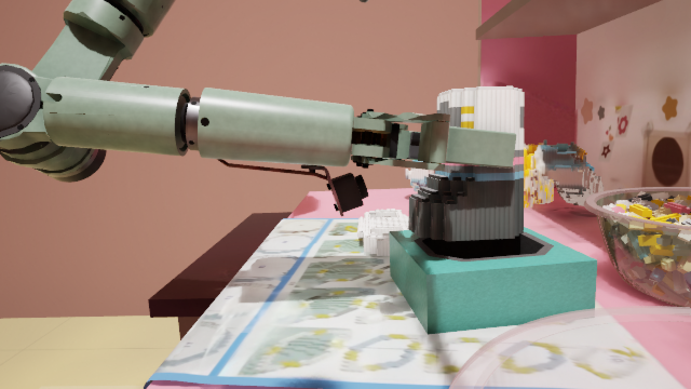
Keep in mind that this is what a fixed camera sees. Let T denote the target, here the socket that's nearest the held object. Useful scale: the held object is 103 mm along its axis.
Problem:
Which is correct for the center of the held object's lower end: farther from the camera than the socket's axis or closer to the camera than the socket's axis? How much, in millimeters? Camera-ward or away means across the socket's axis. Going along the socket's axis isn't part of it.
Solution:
Unclear from this view: probably between 2 mm closer and 10 mm farther. I'd look again from closer, or from another side.
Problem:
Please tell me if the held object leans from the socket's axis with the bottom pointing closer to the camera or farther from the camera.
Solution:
closer
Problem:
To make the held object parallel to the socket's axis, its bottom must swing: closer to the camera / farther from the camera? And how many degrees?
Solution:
farther, 3°
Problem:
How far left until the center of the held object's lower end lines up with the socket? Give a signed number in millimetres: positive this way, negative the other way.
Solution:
-12
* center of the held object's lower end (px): (463, 231)
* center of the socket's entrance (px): (480, 243)
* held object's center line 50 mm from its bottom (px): (464, 164)
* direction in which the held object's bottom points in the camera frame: [0.02, 0.99, 0.11]
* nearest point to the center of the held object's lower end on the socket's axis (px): (480, 233)
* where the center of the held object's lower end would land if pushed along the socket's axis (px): (463, 240)
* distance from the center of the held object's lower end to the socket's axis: 13 mm
